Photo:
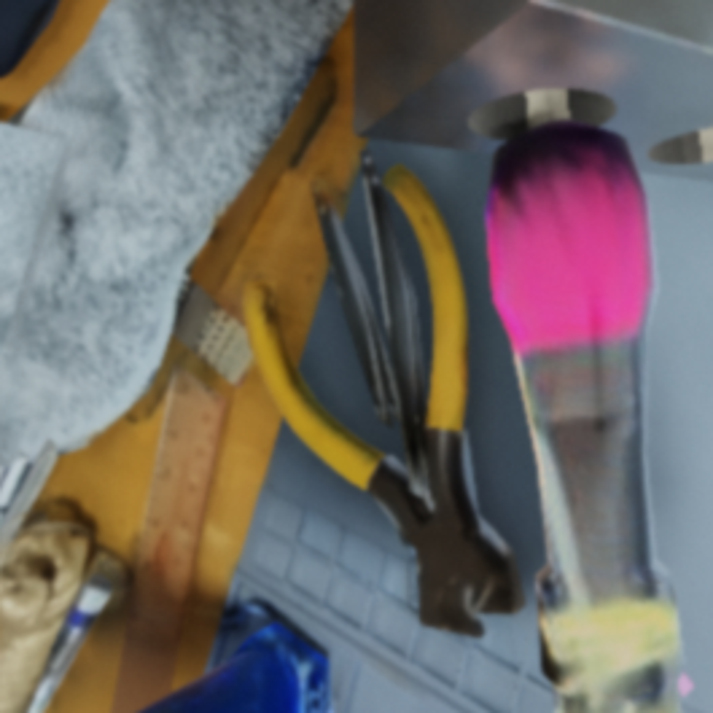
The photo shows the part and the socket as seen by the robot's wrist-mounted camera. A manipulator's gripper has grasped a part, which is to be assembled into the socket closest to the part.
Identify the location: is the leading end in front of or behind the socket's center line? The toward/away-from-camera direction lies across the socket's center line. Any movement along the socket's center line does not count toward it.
in front
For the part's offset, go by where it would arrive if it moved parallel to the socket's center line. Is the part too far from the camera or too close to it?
Too close to the camera, by 6.8 mm.
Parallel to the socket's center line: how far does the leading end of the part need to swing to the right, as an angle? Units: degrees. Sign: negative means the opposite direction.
-1
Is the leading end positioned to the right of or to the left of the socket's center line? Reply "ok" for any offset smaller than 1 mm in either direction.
right
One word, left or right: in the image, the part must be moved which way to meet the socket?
left
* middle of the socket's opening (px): [542, 118]
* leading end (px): [557, 129]
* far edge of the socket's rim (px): [545, 141]
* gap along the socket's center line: 4.4 mm
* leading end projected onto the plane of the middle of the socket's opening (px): [554, 101]
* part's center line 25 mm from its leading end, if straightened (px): [577, 302]
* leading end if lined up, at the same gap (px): [545, 144]
